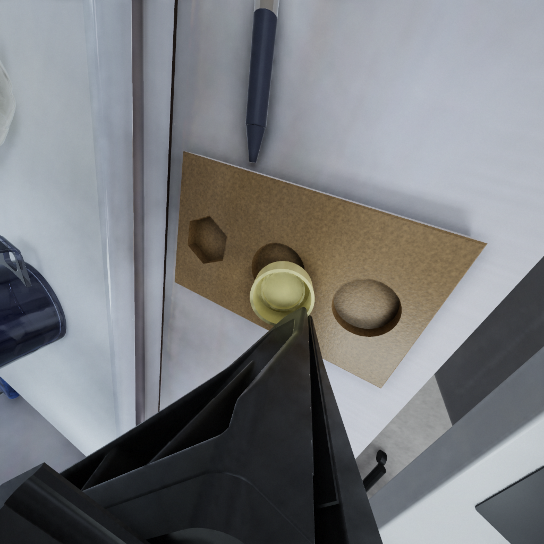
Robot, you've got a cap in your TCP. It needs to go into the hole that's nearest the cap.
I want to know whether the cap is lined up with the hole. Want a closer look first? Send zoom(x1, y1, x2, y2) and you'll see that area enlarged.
zoom(210, 220, 350, 360)
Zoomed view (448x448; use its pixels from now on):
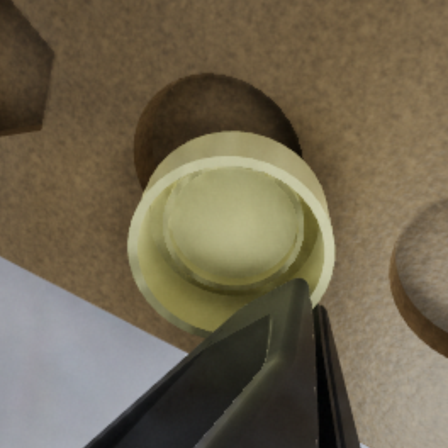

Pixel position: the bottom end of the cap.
(233, 218)

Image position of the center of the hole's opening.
(214, 164)

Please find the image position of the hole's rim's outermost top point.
(215, 73)

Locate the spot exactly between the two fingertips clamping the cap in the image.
(281, 312)

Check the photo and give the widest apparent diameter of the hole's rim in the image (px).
183

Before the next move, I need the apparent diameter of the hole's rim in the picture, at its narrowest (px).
160

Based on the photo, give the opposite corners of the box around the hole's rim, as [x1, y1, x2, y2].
[133, 73, 303, 247]

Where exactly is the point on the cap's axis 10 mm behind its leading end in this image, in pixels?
(230, 244)

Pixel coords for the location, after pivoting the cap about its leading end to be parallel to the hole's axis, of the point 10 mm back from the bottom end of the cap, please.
(211, 242)

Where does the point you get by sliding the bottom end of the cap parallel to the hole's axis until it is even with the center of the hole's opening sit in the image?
(251, 199)

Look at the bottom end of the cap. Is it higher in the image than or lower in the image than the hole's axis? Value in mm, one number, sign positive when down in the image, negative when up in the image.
5.6

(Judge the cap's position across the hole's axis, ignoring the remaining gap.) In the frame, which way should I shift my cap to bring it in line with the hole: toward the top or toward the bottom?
top

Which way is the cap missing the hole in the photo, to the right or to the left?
It's missing it to the right.

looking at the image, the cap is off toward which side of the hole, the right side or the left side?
the right side

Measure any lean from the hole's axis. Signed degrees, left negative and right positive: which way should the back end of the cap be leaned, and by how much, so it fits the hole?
-17.4°

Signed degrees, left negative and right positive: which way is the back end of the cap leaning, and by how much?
+17.4°
